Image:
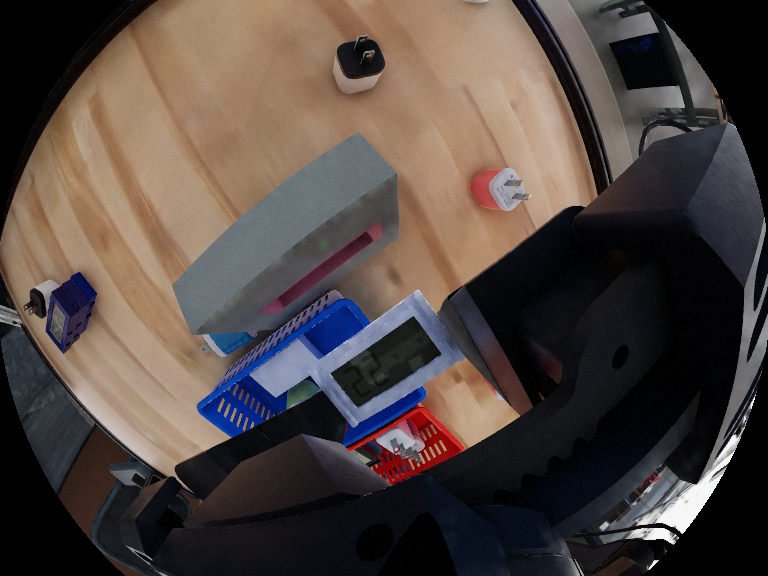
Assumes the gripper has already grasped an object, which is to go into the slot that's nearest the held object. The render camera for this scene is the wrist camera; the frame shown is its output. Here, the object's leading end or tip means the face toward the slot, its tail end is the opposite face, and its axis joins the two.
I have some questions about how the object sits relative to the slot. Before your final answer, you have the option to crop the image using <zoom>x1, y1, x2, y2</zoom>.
<zoom>200, 110, 510, 420</zoom>
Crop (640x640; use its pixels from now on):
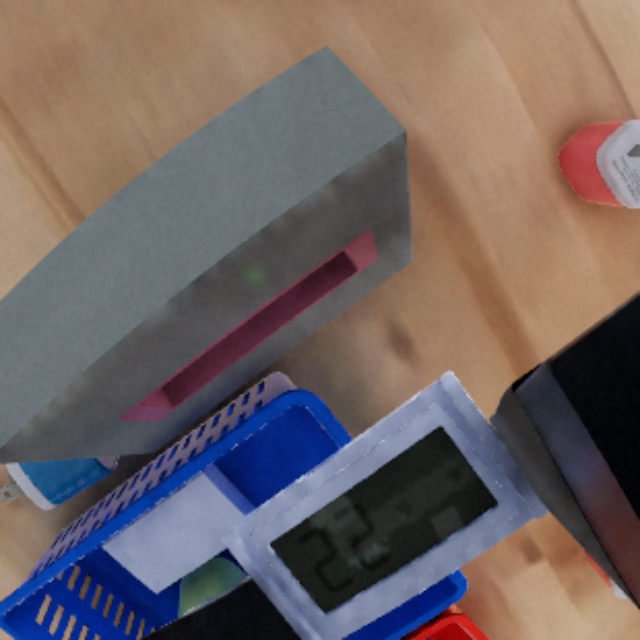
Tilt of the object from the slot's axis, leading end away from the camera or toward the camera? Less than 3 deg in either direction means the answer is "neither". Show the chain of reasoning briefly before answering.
Leading end at [334, 455]
30 mm back along its center line: [420, 567]
If it were straight, that would be at [419, 572]
The difference has a component of 2.9 px away from the camera
At about 1.01 px/mm, that's 2.9 / 1.01 = 2.9 mm
Its tail end leans asin(2.9 / 30) = 6° that way, so its leading end points toward the camera
Answer: Toward
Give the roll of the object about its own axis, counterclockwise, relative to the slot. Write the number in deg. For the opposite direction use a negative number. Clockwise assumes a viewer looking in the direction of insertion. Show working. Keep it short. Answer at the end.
Across its leading end, its midline runs from [231, 527] to [450, 370]
Matched to the slot, that would run from [226, 531] to [449, 370]
So it's rolled about 7° counterclockwise
Answer: +7
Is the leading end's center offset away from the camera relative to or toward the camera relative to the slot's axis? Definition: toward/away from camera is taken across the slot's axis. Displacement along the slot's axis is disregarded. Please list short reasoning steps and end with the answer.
Leading end at [334, 455], slot at [251, 334]
Gap along the axis ≈ 37.2 mm
Pushed straight in, it lands at [236, 311]
Its miss has a component of 26.8 px toward the camera
Scale that way ≈ 1.39 px/mm
Offset = 26.8 / 1.39 = 19.3 mm
Answer: Toward
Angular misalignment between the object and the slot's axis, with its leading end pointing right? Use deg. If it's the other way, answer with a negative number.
-1
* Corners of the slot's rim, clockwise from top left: [138, 405], [349, 246], [358, 270], [173, 408]
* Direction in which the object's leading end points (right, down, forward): [-0.59, -0.81, 0.03]
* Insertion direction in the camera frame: [-0.58, -0.80, 0.13]
